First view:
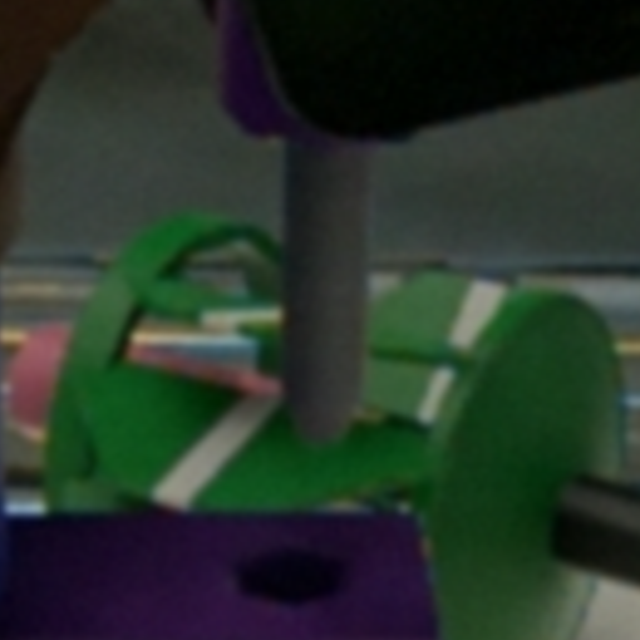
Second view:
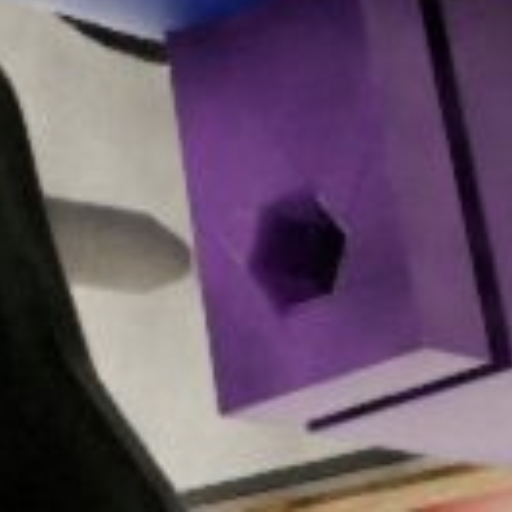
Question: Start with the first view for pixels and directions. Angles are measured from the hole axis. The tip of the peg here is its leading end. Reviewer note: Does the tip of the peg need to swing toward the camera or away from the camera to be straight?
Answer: The tip needs to swing 3° toward the camera.

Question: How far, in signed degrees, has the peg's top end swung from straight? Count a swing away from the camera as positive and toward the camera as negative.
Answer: -3°

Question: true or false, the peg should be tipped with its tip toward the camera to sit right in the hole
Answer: true

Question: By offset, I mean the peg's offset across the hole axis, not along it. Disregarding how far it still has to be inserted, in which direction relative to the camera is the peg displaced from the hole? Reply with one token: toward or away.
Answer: toward

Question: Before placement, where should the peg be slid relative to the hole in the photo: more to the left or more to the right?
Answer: It should be slid more to the left.

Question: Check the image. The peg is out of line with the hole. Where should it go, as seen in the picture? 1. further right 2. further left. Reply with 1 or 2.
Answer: 2

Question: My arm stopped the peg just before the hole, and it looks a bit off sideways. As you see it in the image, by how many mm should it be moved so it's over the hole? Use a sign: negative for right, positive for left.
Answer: +2.2 mm

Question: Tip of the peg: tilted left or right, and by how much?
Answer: Left by 2°

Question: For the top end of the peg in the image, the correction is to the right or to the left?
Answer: left
